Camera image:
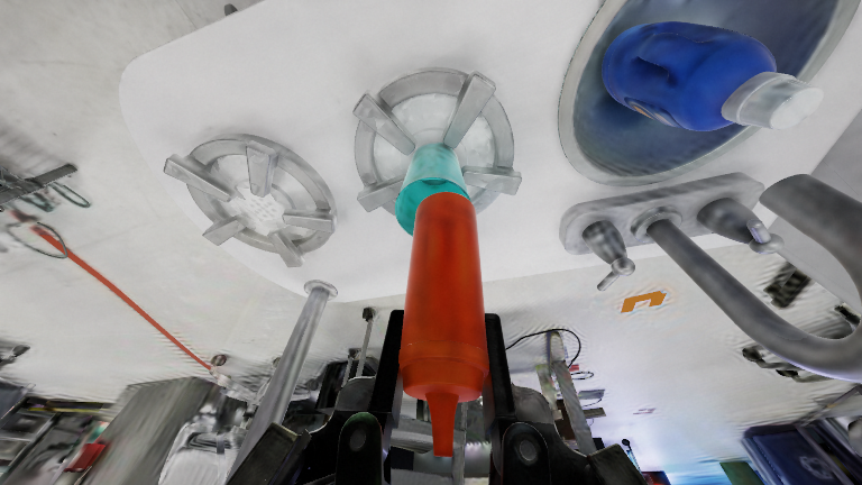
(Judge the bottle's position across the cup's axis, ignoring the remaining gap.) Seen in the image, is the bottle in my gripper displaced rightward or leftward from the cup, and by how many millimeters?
Rightward, 8 mm
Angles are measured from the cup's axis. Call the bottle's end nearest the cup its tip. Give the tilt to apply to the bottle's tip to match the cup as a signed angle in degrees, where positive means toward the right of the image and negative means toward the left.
-2°
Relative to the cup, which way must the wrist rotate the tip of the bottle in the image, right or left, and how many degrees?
Left, 2 degrees
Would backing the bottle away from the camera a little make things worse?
No
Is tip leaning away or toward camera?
toward
